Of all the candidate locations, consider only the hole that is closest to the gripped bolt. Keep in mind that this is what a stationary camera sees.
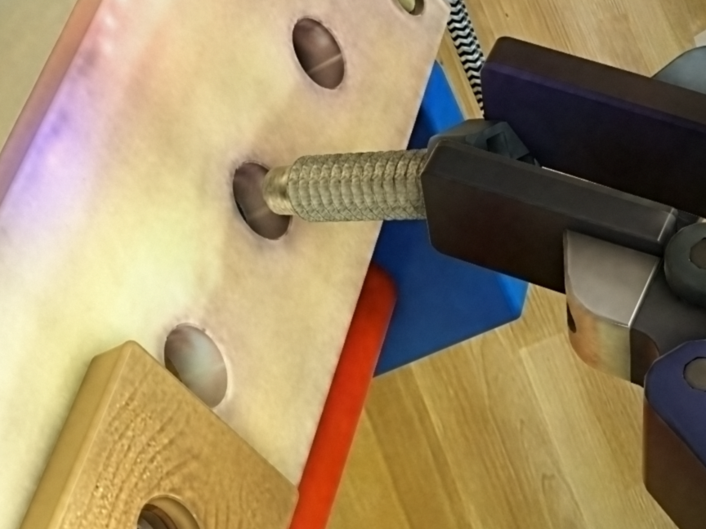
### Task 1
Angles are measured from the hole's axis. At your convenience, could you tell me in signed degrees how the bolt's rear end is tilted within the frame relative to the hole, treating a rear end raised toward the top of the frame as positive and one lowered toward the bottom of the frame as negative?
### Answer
-16°
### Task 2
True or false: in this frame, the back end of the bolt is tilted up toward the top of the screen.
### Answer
False
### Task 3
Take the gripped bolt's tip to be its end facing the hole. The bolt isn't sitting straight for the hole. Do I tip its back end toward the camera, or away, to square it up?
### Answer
Away
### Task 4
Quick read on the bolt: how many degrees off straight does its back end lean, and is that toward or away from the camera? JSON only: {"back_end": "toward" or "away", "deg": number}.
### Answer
{"back_end": "toward", "deg": 11}
